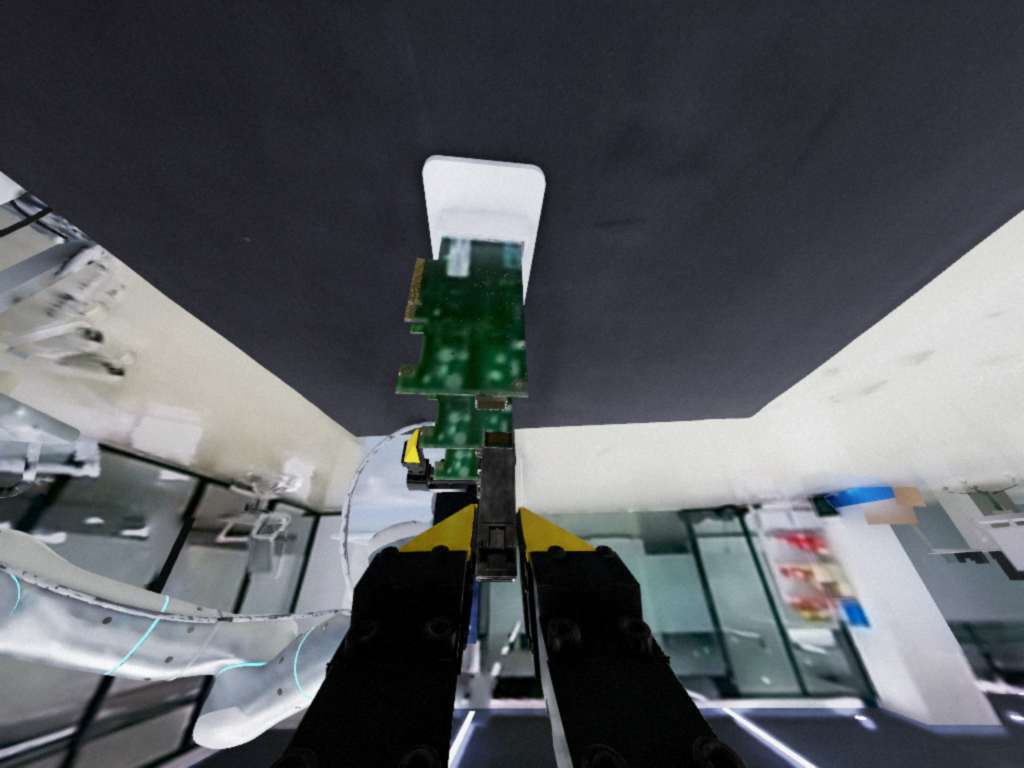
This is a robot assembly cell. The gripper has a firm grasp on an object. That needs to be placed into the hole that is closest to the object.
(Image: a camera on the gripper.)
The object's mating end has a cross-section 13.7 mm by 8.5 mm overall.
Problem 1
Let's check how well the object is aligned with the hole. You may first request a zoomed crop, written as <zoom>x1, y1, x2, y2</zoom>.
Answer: <zoom>420, 370, 660, 610</zoom>
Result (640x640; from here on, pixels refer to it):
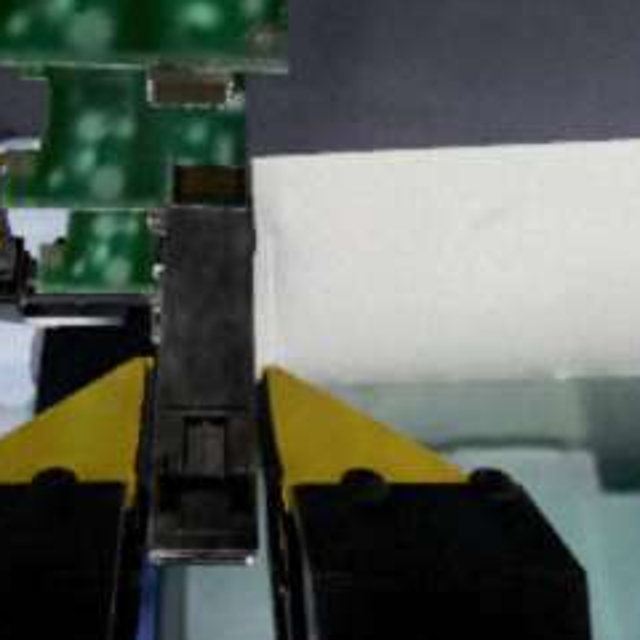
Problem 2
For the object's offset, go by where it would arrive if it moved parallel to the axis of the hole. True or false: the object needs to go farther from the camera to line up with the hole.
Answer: True
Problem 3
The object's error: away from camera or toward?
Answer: Toward the camera.
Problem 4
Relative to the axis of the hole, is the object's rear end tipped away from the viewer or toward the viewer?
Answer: Toward
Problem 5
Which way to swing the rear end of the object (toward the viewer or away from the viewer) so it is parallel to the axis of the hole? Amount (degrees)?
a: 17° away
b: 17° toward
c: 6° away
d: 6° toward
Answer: c
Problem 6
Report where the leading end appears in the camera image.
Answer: [209, 160]
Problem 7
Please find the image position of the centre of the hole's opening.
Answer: [189, 93]
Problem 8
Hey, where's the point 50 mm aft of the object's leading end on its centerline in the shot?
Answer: [203, 499]
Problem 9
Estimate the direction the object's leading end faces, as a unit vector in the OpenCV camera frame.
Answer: [-0.01, -0.80, 0.60]
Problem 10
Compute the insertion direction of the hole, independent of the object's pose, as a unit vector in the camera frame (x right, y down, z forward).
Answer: [-0.02, -0.86, 0.52]
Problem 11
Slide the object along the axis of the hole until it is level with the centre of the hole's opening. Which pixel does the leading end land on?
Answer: [209, 67]
